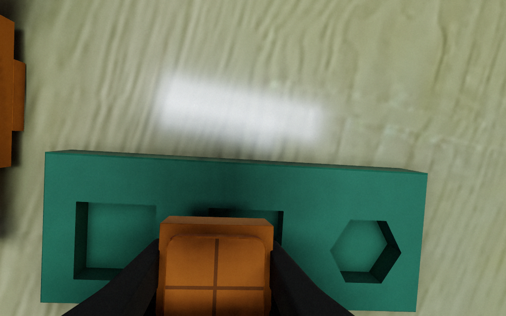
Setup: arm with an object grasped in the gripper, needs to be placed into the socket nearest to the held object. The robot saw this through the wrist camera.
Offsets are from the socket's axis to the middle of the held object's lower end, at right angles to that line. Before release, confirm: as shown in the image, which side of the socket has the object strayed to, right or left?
Left

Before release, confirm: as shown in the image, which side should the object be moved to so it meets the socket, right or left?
Right

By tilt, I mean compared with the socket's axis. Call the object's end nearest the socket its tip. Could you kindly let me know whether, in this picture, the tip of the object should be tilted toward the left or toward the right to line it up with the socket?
The tip should be tilted toward the right.

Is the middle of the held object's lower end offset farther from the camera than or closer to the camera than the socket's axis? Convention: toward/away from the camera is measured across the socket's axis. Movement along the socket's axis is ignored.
Closer

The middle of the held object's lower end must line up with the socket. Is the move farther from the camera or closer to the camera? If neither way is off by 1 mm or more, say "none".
Farther

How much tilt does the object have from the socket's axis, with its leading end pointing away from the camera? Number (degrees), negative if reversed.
6
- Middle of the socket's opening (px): [243, 247]
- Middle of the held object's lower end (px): [215, 266]
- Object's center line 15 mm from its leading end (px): [215, 278]
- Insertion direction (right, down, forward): [-0.07, -0.06, 1.00]
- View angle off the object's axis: 13°
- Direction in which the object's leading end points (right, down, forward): [-0.10, 0.05, 0.99]
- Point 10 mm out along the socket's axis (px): [244, 254]
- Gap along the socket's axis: 37.6 mm
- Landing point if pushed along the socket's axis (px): [217, 235]
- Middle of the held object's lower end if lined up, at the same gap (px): [249, 280]
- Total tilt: 6°
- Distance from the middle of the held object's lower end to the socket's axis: 12.3 mm
